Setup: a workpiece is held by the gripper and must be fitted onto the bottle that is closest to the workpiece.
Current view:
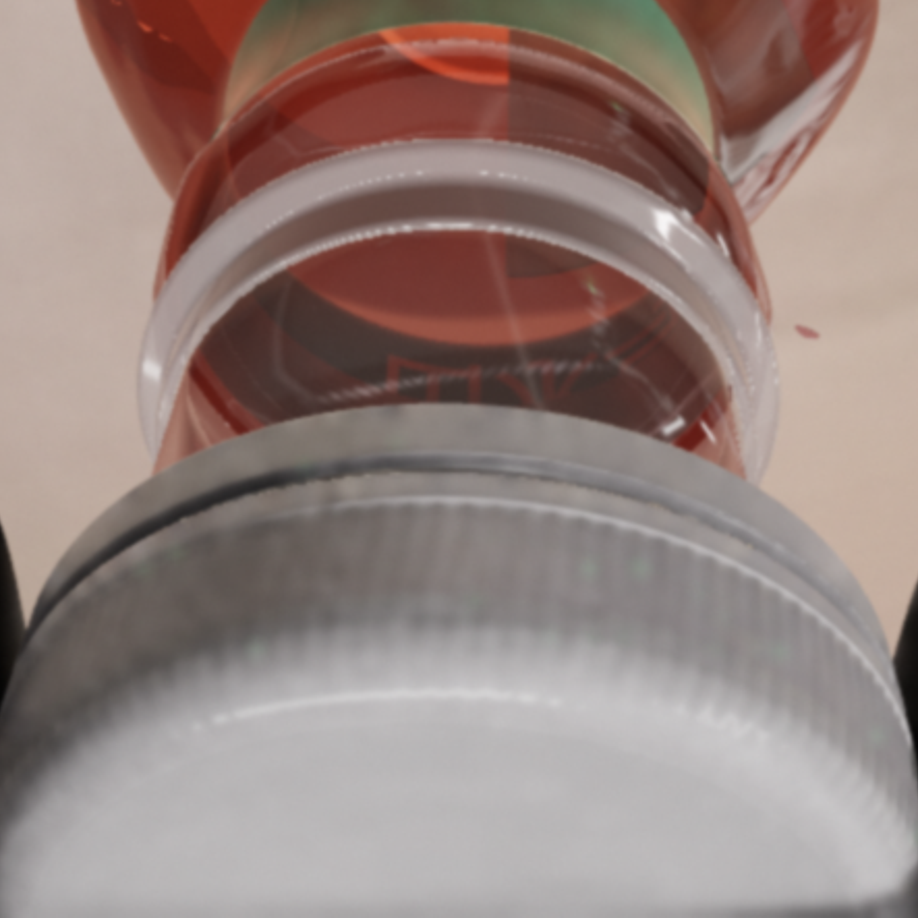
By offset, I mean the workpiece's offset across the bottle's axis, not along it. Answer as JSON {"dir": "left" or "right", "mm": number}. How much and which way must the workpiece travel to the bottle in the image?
{"dir": "left", "mm": 1}

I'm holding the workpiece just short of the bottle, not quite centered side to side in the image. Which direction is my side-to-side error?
Rightward.

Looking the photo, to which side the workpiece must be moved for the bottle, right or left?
Left

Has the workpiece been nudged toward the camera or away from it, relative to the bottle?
Toward it

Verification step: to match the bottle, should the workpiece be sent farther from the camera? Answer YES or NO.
YES
